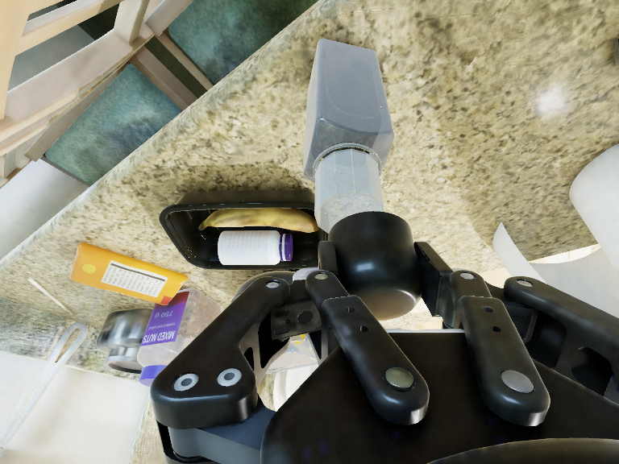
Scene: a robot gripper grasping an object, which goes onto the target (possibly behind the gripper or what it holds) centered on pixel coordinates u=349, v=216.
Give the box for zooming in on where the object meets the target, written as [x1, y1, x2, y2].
[300, 150, 480, 330]
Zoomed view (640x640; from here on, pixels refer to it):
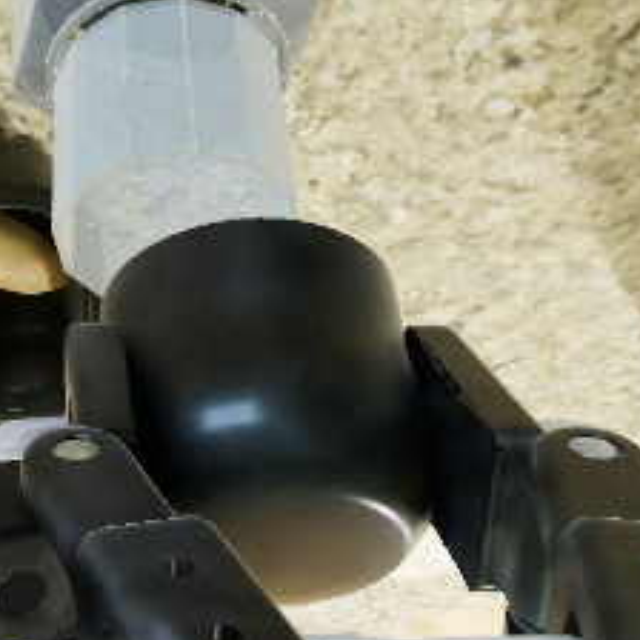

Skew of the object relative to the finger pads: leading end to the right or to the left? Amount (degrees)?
right, 2 deg

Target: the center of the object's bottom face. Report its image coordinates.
(245, 314)

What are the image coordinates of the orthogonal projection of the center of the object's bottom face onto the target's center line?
(181, 300)

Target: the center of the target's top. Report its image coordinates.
(176, 237)

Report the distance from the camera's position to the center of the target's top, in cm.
18.5 cm

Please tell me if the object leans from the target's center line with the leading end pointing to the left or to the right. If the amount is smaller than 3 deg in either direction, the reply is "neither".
neither

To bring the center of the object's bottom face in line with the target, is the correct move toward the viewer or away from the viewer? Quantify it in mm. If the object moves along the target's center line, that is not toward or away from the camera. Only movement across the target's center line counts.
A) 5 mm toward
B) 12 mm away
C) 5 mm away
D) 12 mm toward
A

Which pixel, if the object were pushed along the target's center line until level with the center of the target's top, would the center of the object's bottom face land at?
(239, 251)

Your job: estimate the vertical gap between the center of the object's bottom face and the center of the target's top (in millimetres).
13 mm

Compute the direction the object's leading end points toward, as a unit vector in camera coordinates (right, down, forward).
[0.04, -0.79, 0.61]
